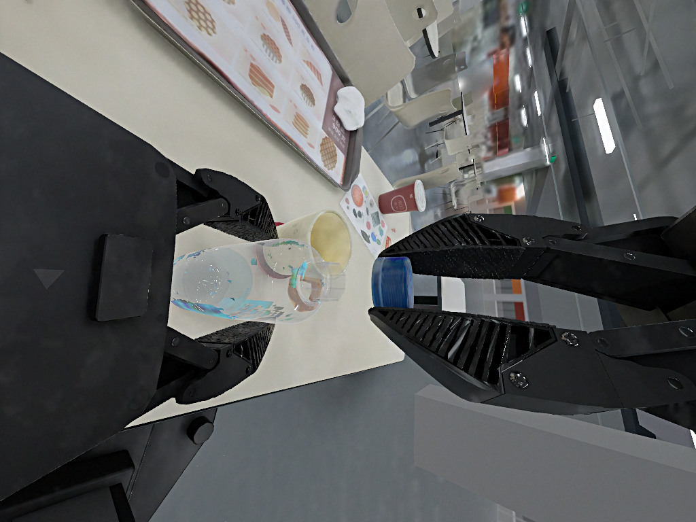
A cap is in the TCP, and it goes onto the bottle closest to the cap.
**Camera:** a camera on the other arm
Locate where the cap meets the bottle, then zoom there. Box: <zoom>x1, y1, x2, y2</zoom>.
<zoom>270, 210, 410, 350</zoom>
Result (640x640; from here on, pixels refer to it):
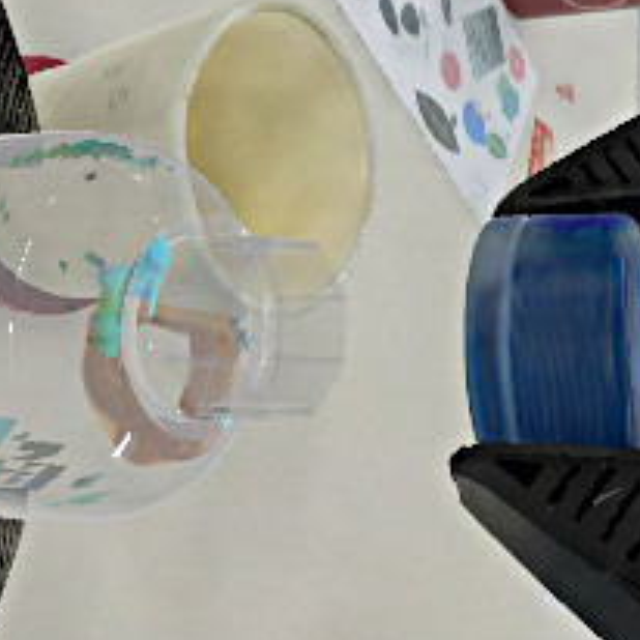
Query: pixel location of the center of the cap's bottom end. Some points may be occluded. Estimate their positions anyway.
[500, 348]
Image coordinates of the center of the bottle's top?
[293, 327]
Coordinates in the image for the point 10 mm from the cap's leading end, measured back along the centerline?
[585, 347]
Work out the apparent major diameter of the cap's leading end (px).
265
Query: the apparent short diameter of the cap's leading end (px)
67
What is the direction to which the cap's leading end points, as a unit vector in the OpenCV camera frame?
[-0.92, 0.06, 0.38]
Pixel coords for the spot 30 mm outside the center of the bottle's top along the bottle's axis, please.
[494, 328]
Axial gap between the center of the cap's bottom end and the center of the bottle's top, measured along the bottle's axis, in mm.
29.1 mm
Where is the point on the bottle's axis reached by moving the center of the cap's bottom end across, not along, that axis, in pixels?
[487, 328]
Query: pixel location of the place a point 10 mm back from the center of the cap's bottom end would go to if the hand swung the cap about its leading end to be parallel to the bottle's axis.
[579, 349]
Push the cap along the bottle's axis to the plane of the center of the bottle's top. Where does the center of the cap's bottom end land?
[308, 344]
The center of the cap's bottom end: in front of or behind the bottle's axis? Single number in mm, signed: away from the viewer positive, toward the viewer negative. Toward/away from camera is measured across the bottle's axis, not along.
3.2
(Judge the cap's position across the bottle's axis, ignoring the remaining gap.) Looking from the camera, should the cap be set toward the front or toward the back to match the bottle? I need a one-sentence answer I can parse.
It should be set toward the front.
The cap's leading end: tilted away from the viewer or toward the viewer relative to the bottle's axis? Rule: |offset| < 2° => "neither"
Toward
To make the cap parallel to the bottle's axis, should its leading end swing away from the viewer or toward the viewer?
Away
